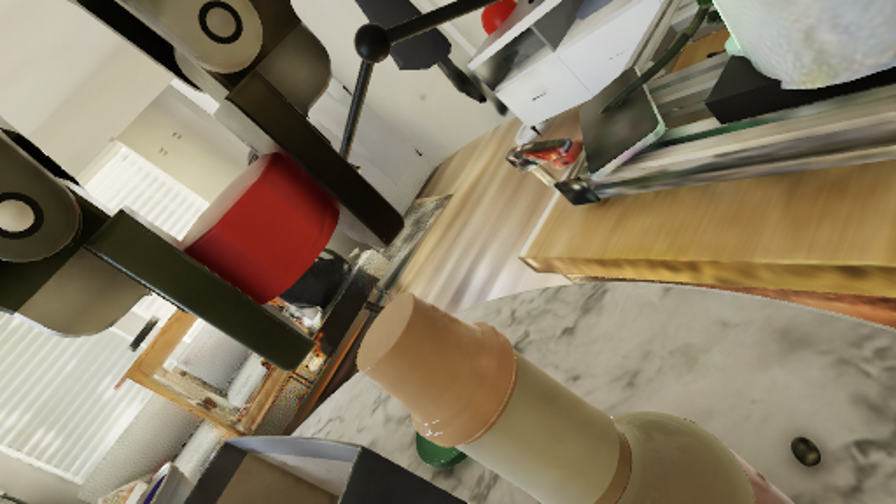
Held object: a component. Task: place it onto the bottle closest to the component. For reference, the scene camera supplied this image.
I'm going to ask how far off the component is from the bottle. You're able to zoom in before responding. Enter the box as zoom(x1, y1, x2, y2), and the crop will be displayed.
zoom(170, 180, 460, 470)
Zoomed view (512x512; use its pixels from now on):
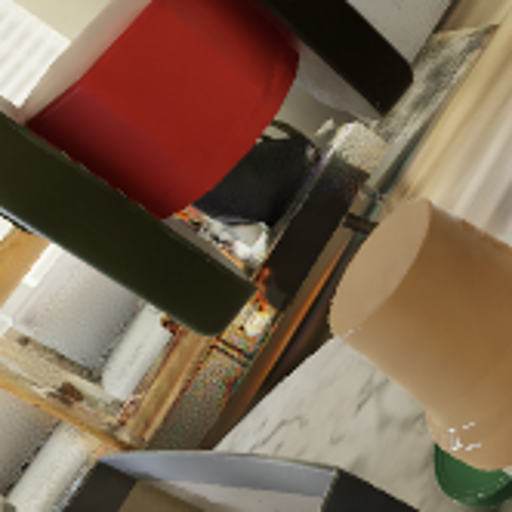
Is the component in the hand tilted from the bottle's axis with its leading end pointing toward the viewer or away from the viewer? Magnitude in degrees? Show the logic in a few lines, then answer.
If it were straight, the component would be seen about 85° from end-on
It's seen about 74° from end-on
Its tail end leans 85 - 74 = 11° toward the viewer, so its leading end points away from the viewer
Answer: away, 11°
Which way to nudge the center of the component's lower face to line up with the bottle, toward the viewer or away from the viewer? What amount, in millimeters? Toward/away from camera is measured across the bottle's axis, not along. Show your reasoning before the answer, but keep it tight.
Leading end at [218, 130], bottle at [378, 262]
Gap along the axis ≈ 21.9 mm
Pushed straight on, it lands at [379, 242]
Its miss has a component of 10.9 px away from the viewer
Scale that way ≈ 2.87 px/mm
Offset = 10.9 / 2.87 = 3.8 mm
Answer: toward, 3.8 mm
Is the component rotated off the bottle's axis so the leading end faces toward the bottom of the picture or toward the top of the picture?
down
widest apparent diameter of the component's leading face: 231 px
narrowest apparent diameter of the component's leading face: 66 px
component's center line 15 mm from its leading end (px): [98, 34]
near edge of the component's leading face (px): [248, 152]
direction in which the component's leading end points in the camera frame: [0.61, 0.62, 0.49]
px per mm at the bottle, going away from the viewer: 3.0
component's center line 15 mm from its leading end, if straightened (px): [90, 42]
